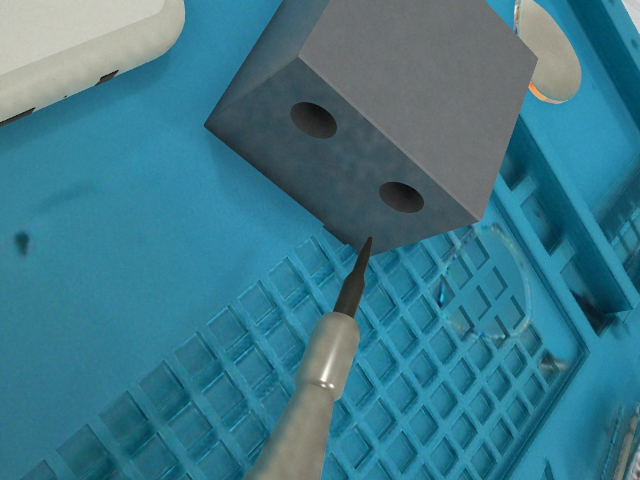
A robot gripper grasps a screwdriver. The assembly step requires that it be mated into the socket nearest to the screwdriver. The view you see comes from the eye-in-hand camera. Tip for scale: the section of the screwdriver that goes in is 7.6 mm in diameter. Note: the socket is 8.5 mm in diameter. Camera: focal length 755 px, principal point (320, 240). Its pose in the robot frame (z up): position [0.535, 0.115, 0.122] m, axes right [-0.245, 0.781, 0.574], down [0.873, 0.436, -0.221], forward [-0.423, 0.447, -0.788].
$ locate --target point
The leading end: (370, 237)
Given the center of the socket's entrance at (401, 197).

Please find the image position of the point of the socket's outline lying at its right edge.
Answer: (423, 207)

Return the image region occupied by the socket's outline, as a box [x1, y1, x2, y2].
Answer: [378, 181, 424, 212]

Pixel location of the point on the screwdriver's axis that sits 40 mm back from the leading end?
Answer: (296, 448)

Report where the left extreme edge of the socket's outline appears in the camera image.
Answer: (379, 188)

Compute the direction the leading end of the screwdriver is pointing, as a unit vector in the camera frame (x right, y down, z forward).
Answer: [0.31, -0.76, 0.57]

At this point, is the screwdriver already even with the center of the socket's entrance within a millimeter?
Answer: No

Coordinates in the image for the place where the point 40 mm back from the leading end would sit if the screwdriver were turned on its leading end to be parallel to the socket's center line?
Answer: (277, 448)

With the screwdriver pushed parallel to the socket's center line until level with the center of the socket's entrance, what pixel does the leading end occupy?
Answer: (387, 199)

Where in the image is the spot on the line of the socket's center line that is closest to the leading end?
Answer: (384, 236)

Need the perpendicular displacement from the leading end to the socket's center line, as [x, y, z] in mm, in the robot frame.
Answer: [0.1, 0.8, 2.9]

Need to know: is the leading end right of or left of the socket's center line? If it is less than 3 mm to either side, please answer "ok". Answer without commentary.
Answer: ok

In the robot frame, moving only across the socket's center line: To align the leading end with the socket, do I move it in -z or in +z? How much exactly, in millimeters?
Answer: +z, 2.9 mm

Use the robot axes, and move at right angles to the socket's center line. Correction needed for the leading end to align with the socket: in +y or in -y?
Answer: +y

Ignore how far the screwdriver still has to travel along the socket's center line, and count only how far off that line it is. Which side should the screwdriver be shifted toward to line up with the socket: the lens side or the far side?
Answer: the lens side

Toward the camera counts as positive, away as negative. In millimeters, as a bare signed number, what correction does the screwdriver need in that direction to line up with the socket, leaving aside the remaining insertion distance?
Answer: 2.1

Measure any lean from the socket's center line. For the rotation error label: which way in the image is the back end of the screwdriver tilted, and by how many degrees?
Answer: Right, 3°

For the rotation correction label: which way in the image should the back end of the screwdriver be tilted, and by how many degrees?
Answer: Left, 3°

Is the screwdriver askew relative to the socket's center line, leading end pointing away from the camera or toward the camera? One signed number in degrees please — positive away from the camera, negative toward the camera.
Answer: 5

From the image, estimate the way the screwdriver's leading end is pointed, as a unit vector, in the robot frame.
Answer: [-0.98, 0.16, -0.11]

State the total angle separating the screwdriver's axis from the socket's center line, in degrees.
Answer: 6°

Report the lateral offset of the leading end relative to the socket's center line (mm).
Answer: 3.0 mm
